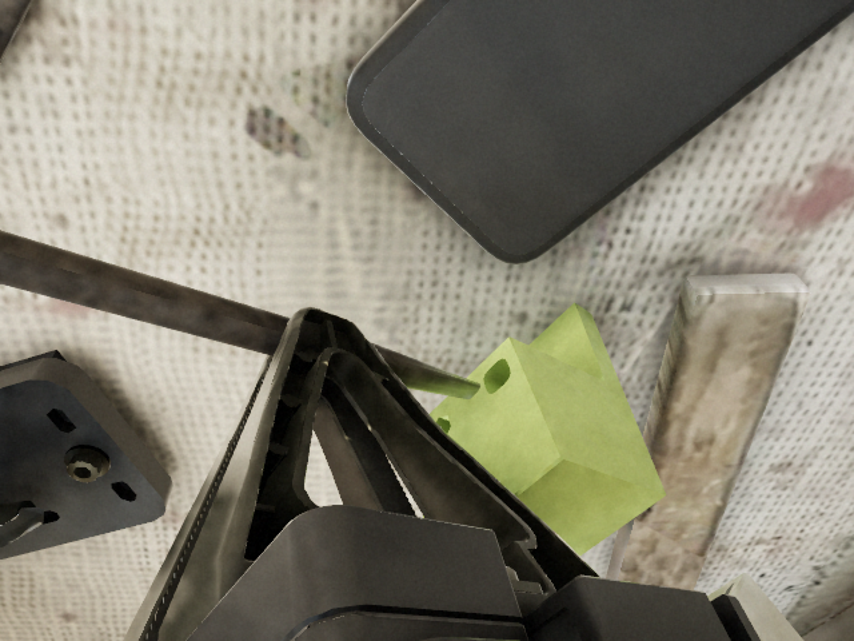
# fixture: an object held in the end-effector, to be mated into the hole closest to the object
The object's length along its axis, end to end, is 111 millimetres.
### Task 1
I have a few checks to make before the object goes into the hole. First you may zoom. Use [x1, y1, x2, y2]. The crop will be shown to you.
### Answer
[350, 300, 530, 480]
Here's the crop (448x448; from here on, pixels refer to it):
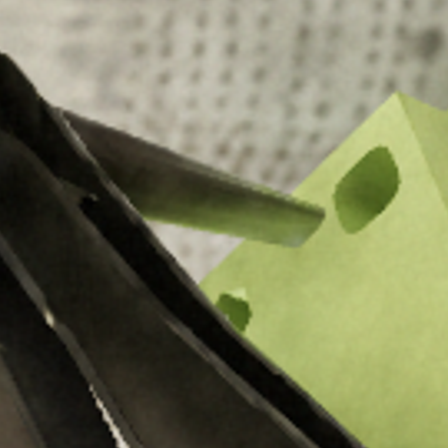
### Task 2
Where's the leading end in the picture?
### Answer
[309, 228]
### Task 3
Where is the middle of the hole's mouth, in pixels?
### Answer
[366, 189]
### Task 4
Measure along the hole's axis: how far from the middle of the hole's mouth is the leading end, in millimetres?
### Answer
2.5 mm
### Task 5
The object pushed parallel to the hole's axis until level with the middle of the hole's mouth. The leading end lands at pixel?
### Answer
[327, 235]
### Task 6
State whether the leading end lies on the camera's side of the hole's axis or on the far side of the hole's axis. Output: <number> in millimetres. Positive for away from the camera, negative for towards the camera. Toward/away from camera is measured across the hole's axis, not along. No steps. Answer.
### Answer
2.9
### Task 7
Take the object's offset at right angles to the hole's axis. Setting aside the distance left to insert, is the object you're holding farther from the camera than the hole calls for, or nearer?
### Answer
Farther
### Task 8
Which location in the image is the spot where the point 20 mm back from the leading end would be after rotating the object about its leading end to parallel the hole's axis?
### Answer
[151, 165]
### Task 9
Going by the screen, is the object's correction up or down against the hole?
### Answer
The correction is up on the screen.
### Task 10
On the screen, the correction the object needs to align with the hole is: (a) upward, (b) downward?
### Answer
(a) upward
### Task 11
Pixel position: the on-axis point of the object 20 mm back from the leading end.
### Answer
[144, 181]
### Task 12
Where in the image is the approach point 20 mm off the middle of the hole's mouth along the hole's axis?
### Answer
[211, 124]
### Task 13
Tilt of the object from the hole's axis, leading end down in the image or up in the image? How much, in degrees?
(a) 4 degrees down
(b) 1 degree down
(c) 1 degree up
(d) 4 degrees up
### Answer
d
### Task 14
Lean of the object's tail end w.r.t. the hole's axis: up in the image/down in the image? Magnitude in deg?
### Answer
Down, 4 degrees
